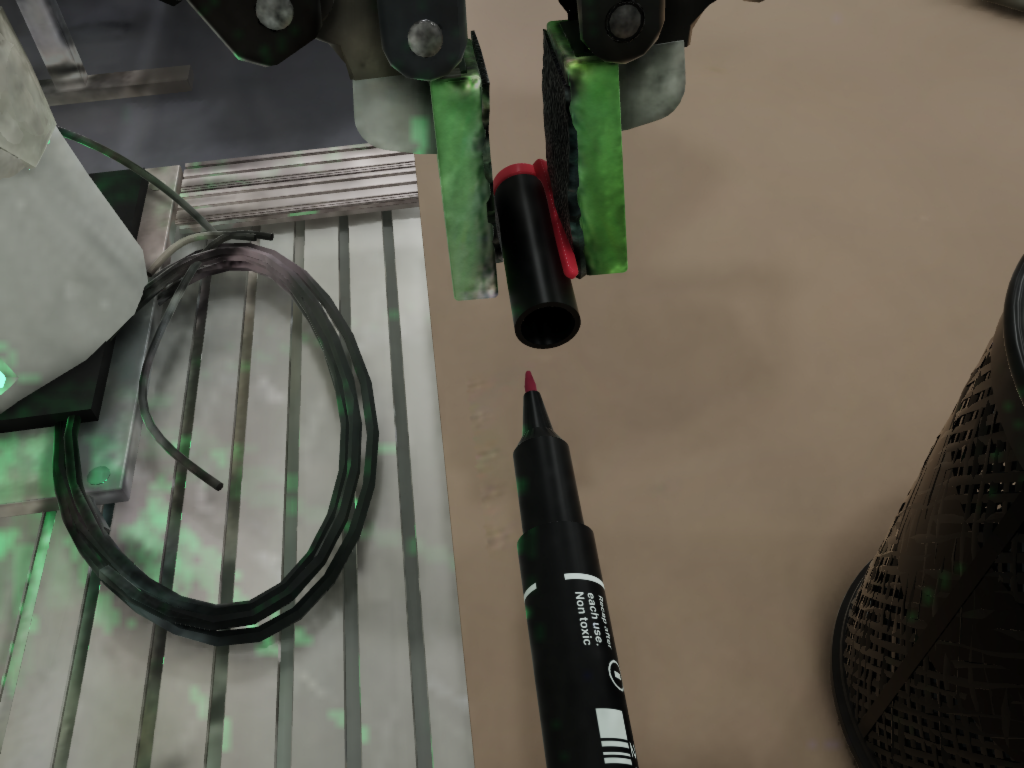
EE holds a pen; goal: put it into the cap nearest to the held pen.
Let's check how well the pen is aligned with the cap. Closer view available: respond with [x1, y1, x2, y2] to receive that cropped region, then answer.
[380, 240, 660, 520]
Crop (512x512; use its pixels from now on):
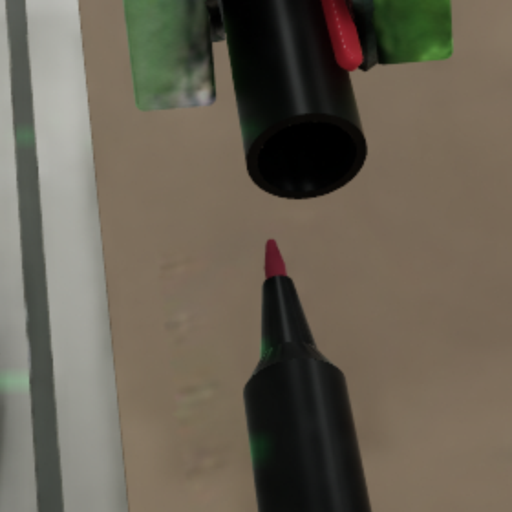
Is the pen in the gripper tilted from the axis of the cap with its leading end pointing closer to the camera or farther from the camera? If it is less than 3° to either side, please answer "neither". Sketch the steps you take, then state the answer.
If it were straight, the pen would be seen about 49° from end-on
It's seen about 50° from end-on
Its rear end leans 50 - 49 = 1° farther from the camera, so its leading end points closer to the camera
Final answer: neither
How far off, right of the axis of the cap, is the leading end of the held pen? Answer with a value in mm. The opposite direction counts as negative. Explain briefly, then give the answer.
Leading end at (270, 240), cap at (306, 157)
Gap along the axis ≈ 5.8 mm
Pushed straight in, it lands at (261, 191)
Its miss has a component of 50.5 px left
Scale that way ≈ 11.22 px/mm
Offset = 50.5 / 11.22 = 4.5 mm
Final answer: -4.5
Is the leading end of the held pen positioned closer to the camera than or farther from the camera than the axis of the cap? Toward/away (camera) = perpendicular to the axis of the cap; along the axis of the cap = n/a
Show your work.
Leading end at (270, 240), cap at (306, 157)
Gap along the axis ≈ 5.8 mm
Pushed straight in, it lands at (261, 191)
Its miss has a component of 25.1 px farther from the camera
Scale that way ≈ 7.65 px/mm
Offset = 25.1 / 7.65 = 3.3 mm
Final answer: farther
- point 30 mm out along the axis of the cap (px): (364, 437)
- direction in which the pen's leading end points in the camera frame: [-0.11, -0.77, 0.63]
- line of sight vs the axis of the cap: 47°
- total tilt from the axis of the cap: 1°
